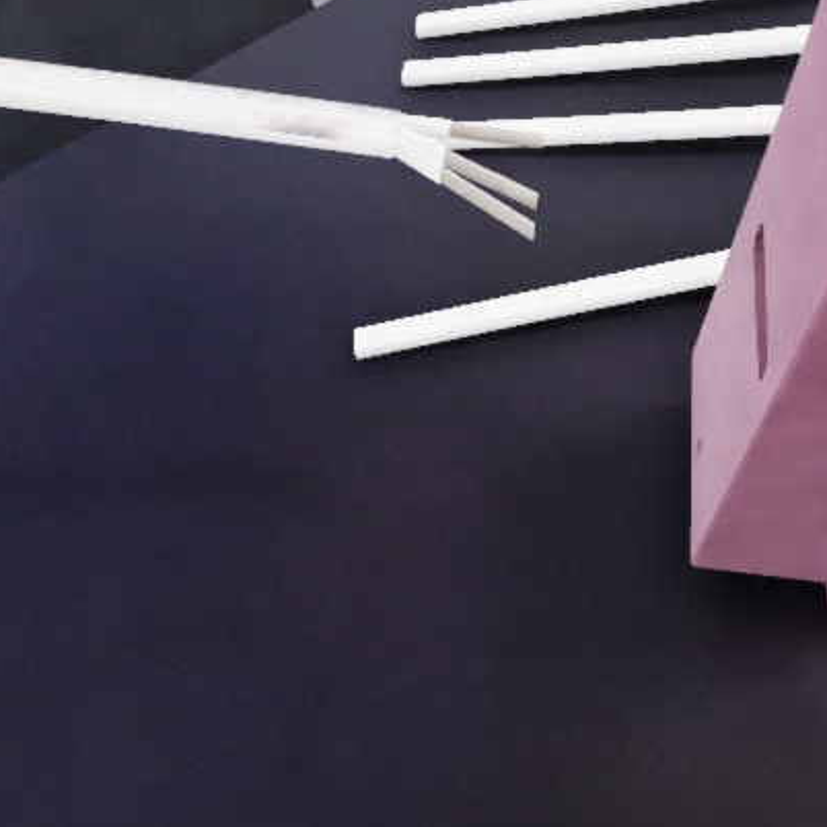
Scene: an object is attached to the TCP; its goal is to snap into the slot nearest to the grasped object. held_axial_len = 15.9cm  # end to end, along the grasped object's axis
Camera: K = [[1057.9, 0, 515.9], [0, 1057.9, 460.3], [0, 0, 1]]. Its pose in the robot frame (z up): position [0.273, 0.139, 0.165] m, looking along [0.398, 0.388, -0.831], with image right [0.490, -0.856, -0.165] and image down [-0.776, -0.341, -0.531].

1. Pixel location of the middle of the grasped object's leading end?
[538, 184]

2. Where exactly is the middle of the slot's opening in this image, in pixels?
[760, 300]

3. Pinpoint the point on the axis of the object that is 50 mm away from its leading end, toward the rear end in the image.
[151, 138]

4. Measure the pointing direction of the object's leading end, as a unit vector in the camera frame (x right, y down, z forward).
[0.99, 0.11, 0.02]

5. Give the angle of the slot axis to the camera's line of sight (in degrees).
77 degrees

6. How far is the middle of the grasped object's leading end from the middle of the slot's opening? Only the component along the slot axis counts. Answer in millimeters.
31 mm

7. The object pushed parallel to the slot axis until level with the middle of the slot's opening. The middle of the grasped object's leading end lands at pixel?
[775, 215]

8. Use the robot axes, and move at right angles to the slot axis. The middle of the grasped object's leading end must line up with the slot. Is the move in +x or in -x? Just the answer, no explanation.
-x

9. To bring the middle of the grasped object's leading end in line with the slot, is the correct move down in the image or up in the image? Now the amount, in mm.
Down, 11 mm

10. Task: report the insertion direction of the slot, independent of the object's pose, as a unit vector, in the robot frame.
[0.40, -0.88, -0.24]

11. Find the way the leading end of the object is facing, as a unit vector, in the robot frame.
[0.41, -0.88, -0.24]

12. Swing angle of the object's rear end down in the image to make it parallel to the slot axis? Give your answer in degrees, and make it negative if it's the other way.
-1

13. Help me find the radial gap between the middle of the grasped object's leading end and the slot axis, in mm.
11 mm
